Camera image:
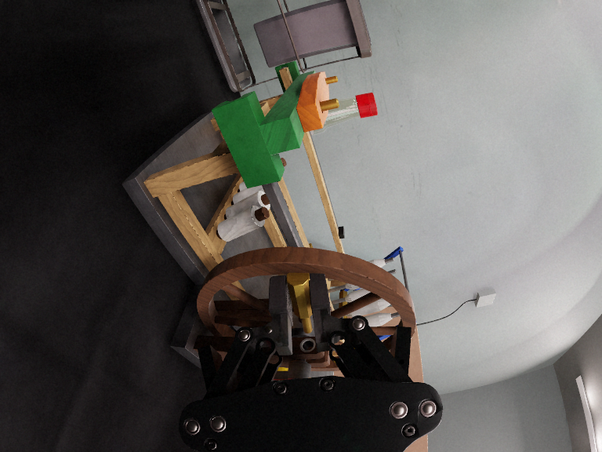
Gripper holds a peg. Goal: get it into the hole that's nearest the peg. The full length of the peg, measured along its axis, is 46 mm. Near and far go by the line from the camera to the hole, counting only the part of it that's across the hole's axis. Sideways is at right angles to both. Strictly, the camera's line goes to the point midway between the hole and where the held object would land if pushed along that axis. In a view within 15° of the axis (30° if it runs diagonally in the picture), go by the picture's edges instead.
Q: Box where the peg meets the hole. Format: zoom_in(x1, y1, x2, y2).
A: zoom_in(250, 270, 350, 370)
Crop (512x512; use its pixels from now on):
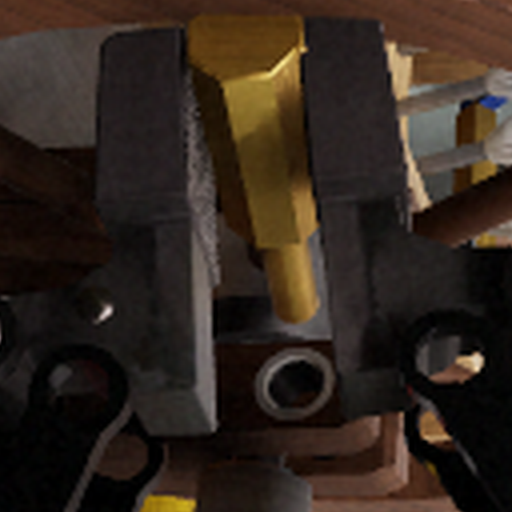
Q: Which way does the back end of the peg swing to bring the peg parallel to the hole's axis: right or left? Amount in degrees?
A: Left, 11 degrees
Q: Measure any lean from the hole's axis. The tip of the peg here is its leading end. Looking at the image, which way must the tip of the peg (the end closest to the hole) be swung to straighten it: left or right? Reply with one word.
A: right
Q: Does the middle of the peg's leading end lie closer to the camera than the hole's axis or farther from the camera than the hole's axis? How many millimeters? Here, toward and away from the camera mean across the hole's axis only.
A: Farther, 6 mm
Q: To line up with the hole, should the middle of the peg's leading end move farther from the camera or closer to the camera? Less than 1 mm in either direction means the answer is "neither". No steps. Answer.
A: Closer
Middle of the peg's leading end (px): x=296, y=308
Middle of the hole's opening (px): x=294, y=384
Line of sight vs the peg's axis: 31 degrees
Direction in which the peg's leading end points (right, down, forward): [0.12, 0.79, 0.60]
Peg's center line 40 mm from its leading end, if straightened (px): x=161, y=96
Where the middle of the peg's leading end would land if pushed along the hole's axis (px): x=306, y=323
